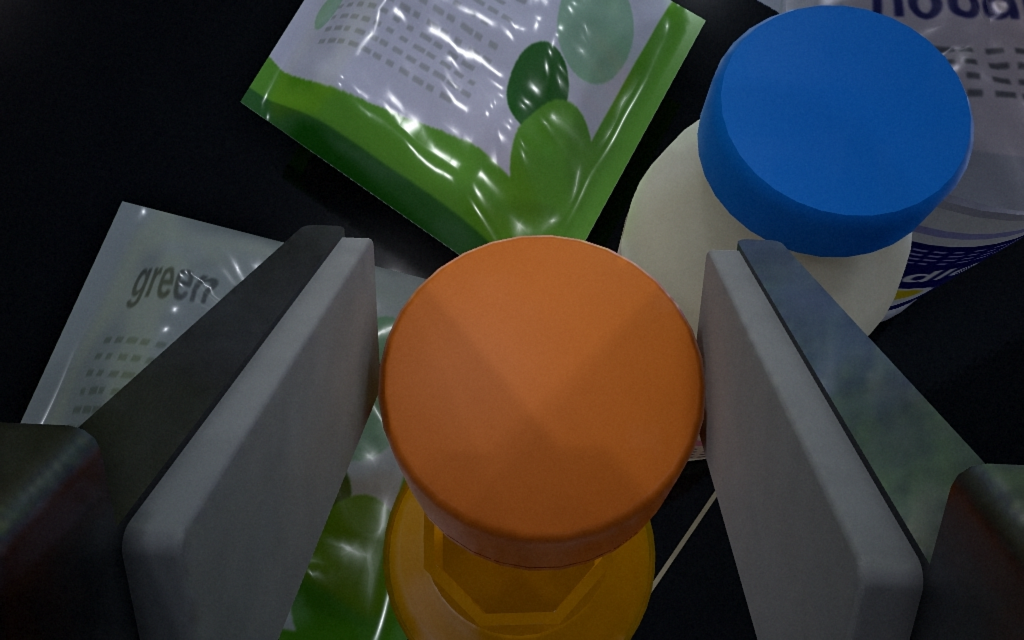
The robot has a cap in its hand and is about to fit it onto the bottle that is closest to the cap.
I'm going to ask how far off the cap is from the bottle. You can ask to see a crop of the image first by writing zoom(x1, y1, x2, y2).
zoom(280, 140, 780, 640)
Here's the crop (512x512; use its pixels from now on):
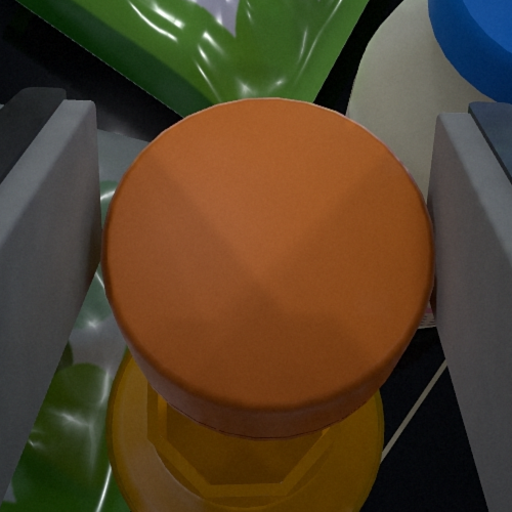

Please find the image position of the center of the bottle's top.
(242, 394)

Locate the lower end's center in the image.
(265, 293)

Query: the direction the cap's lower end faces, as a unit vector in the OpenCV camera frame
[0.02, 0.40, 0.92]

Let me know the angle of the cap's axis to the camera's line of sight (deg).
16.6 deg

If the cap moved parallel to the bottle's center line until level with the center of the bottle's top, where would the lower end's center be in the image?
(262, 327)

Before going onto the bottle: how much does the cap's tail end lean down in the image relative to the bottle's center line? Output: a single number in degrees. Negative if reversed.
-3.8

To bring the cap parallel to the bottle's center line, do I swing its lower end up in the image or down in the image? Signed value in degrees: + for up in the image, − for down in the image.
3.8

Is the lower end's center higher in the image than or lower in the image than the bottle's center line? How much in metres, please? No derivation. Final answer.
Higher, 0.009 m

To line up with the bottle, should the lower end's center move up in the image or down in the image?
Down
